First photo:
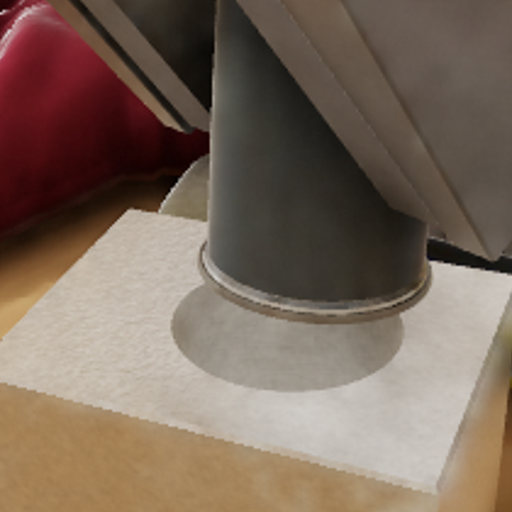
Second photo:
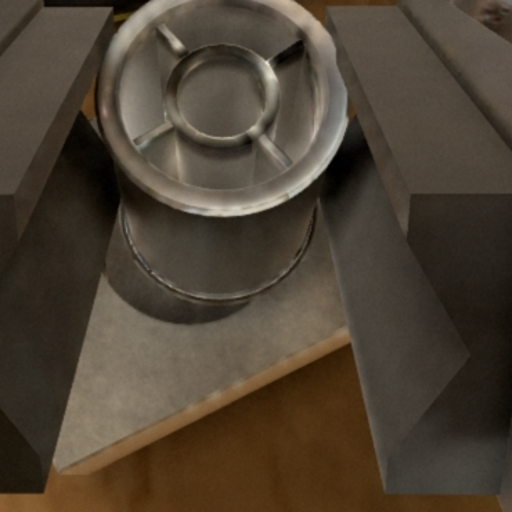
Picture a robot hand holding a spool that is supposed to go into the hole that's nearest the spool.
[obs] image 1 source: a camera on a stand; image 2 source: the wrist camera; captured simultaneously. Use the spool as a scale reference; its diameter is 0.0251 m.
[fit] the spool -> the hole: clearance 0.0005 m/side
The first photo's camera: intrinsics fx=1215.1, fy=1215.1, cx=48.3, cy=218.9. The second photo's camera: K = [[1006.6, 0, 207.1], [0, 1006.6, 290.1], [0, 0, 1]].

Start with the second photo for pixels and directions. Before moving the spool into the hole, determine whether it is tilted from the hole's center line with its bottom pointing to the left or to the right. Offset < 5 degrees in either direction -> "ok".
ok
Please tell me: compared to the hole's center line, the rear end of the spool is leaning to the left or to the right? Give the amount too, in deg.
left, 0.3 degrees
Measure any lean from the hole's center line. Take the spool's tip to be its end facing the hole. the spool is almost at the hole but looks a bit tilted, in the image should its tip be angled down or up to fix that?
its tip should be angled up.
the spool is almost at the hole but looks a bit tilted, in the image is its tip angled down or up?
its tip is angled down.
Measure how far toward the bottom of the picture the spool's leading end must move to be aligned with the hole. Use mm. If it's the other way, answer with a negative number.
0.2
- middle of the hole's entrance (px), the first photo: (285, 324)
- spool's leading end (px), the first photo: (312, 267)
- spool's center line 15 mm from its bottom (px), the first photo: (323, 138)
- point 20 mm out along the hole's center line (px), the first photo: (287, 167)
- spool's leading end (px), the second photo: (218, 210)
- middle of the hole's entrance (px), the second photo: (188, 228)
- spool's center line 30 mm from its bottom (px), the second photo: (221, 107)
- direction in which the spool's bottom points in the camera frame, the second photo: [0.00, 0.26, 0.97]
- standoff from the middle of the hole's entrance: 9.2 mm
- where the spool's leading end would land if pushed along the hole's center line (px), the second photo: (217, 227)
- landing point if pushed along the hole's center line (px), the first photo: (311, 337)
